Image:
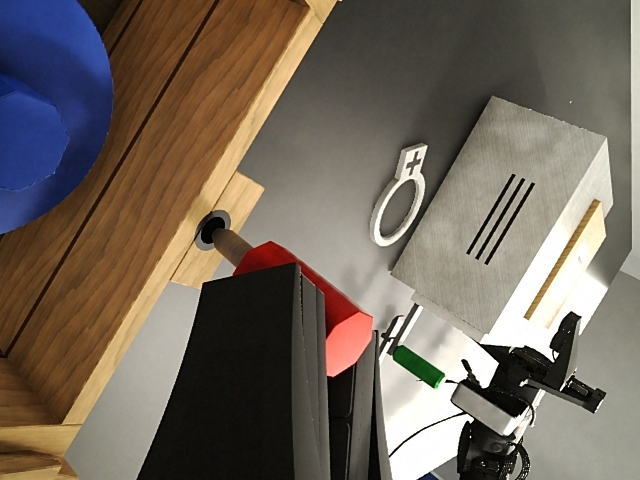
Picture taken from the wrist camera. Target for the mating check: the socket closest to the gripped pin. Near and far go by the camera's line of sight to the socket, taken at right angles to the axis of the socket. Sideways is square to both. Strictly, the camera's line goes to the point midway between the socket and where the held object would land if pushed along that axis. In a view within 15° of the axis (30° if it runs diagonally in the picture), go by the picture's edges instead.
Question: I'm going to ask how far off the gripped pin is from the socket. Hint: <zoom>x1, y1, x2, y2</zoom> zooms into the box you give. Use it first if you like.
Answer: <zoom>190, 170, 320, 300</zoom>
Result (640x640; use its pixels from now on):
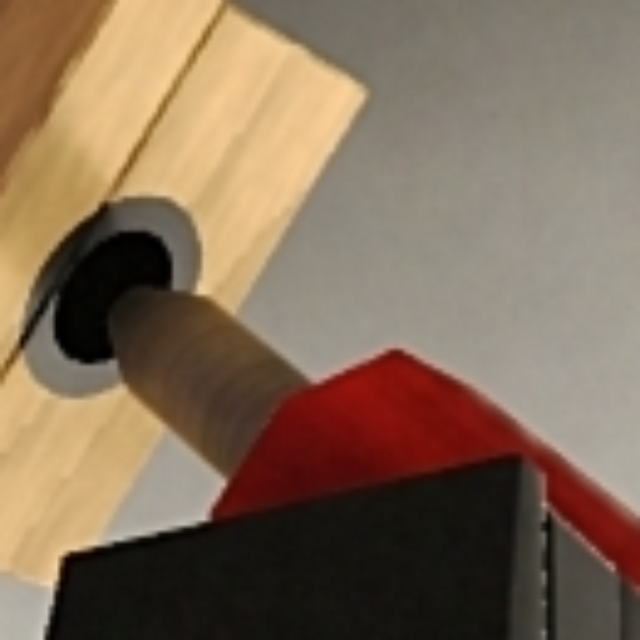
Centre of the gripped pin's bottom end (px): (131, 311)
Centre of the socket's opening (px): (113, 297)
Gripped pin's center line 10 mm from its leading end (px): (245, 410)
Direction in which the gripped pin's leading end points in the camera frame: [-0.64, -0.46, 0.62]
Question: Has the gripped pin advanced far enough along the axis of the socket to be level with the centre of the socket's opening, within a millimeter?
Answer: Yes
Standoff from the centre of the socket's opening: 0.09 cm
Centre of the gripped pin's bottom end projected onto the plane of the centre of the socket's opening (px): (119, 303)
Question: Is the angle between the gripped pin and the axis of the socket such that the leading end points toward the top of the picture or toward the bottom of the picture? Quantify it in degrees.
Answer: 4° up
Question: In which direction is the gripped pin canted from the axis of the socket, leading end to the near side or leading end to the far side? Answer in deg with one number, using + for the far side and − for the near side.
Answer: 8
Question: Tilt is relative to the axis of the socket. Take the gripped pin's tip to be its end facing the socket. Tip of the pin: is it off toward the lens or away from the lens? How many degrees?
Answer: Away from the lens, 8°
